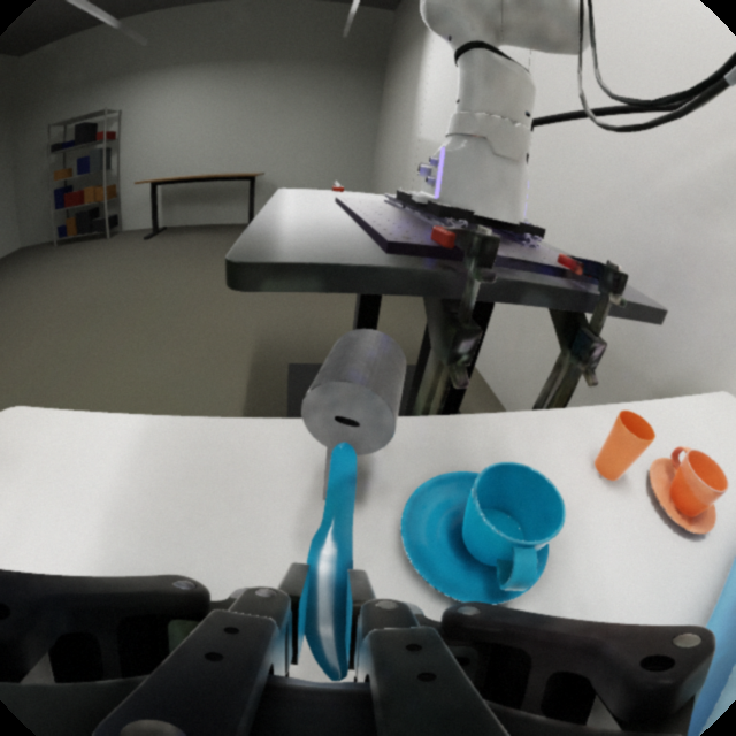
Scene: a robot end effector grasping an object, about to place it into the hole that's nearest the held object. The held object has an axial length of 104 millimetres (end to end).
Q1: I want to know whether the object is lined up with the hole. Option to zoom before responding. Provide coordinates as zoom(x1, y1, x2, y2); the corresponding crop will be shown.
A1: zoom(280, 360, 430, 510)
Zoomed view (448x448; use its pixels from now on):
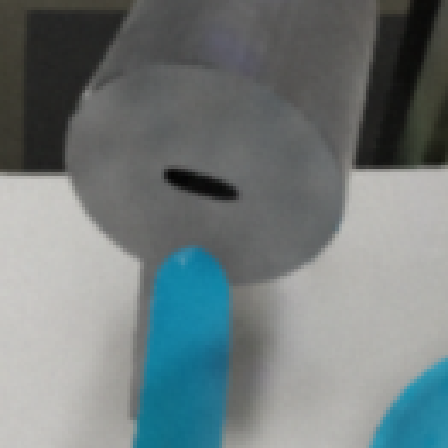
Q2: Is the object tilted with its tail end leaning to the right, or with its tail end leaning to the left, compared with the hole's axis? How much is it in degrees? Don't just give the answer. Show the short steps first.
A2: Leading end at [195, 251]
30 mm back along its center line: [180, 404]
If it were straight, that would be at [145, 398]
The difference has a component of 34.8 px to the right
At about 7.24 px/mm, that's 34.8 / 7.24 = 4.8 mm
Its tail end leans asin(4.8 / 30) = 9° that way, so its leading end points to the left
Answer: 9° right
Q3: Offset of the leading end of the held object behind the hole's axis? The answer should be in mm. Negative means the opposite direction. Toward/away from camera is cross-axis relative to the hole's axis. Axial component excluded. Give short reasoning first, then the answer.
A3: Leading end at [195, 251], hole at [201, 184]
Gap along the axis ≈ 11.2 mm
Pushed straight in, it lands at [210, 205]
Its miss has a component of 15.7 px away from the viewer
Scale that way ≈ 4.38 px/mm
Offset = 15.7 / 4.38 = 3.6 mm
Answer: +3.6
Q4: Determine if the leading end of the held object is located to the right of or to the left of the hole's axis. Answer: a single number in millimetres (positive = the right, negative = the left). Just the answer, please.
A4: +2.6
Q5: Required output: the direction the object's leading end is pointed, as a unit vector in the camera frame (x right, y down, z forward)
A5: [0.02, -0.54, 0.84]
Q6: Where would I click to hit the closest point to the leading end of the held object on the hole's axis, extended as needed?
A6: [184, 230]
